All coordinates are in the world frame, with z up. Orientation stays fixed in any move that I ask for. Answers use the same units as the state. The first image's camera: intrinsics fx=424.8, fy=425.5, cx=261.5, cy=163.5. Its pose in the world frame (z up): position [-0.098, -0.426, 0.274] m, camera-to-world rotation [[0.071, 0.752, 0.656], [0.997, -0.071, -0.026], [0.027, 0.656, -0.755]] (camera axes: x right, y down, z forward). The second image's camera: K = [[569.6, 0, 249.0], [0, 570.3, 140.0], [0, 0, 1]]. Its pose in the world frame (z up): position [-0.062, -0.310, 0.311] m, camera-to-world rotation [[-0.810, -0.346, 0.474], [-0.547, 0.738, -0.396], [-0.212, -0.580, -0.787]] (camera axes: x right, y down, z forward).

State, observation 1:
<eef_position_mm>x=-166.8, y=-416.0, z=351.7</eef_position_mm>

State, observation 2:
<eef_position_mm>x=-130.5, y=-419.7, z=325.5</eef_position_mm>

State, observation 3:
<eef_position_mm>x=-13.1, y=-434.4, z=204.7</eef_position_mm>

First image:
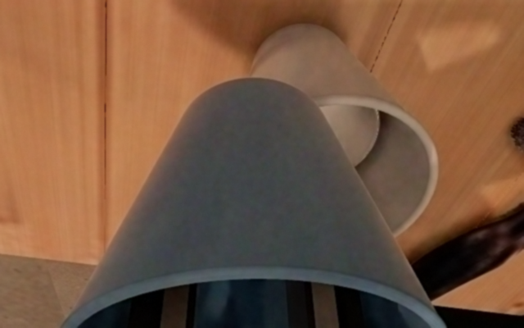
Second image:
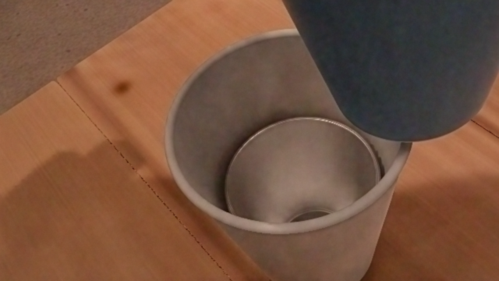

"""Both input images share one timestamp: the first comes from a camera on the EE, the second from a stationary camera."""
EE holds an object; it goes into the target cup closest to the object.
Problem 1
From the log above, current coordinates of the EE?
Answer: x=-13.1, y=-434.4, z=204.7

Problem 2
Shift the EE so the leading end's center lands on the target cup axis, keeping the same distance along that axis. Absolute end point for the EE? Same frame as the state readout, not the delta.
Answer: x=23.4, y=-407.5, z=204.7

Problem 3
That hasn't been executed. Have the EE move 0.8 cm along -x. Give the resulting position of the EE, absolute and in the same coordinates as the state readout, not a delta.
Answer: x=-21.1, y=-434.4, z=204.7
